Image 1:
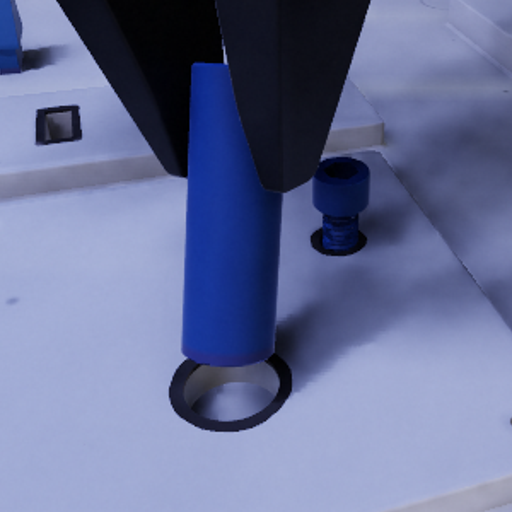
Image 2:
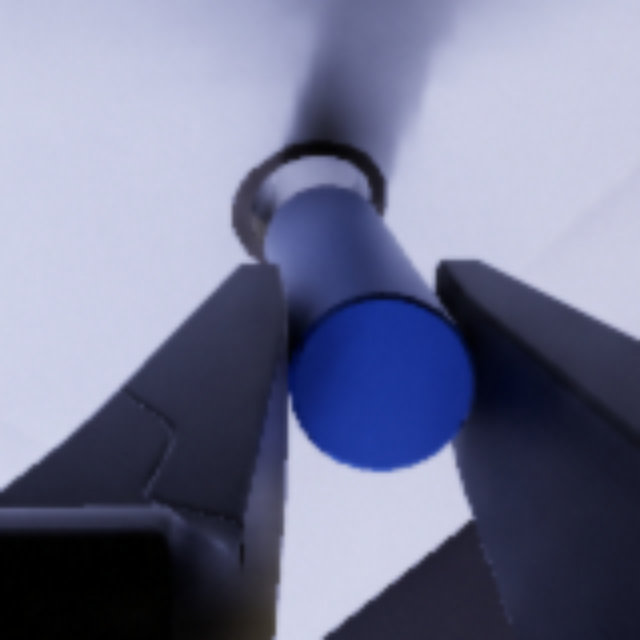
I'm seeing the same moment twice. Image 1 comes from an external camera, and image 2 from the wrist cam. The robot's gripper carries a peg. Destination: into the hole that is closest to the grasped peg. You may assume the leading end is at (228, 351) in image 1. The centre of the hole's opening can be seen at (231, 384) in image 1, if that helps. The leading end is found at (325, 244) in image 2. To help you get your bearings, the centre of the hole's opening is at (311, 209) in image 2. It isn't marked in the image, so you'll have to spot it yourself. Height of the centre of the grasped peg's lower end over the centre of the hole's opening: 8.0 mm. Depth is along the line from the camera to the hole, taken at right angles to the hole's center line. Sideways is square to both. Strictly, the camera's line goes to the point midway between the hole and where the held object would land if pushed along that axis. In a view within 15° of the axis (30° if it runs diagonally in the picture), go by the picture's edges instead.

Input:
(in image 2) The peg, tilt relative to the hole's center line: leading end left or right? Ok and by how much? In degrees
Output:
0°
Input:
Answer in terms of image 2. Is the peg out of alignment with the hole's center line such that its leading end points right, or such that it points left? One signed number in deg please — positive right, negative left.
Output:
0
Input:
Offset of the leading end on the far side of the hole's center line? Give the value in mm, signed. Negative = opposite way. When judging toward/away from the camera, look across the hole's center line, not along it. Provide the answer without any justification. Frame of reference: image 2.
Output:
0.2
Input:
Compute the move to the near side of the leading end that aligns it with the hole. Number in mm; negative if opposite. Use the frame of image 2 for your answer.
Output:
0.2
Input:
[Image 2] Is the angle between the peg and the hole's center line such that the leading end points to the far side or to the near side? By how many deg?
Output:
Far side, 24°
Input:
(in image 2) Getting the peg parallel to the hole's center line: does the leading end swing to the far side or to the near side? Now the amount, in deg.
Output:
Near side, 24°
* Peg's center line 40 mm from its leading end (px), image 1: (238, 122)
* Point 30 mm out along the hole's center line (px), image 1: (219, 248)
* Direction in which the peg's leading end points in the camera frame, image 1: [-0.06, 0.99, 0.13]
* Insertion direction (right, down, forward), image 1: [-0.03, 0.85, 0.52]
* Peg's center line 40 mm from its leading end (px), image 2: (364, 346)
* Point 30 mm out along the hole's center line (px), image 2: (372, 355)
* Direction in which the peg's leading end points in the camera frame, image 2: [0.01, -0.14, 0.99]
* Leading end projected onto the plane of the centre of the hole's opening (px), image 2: (311, 210)
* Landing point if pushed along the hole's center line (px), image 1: (231, 385)
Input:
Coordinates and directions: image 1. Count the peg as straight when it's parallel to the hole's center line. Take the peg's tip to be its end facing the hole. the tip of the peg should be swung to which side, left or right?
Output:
right
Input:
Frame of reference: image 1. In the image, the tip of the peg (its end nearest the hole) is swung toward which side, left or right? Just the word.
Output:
left
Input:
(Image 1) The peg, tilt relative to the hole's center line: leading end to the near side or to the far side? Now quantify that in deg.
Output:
Near side, 23°
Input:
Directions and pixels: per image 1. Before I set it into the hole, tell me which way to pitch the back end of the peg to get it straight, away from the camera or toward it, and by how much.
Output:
Toward the camera by 23°
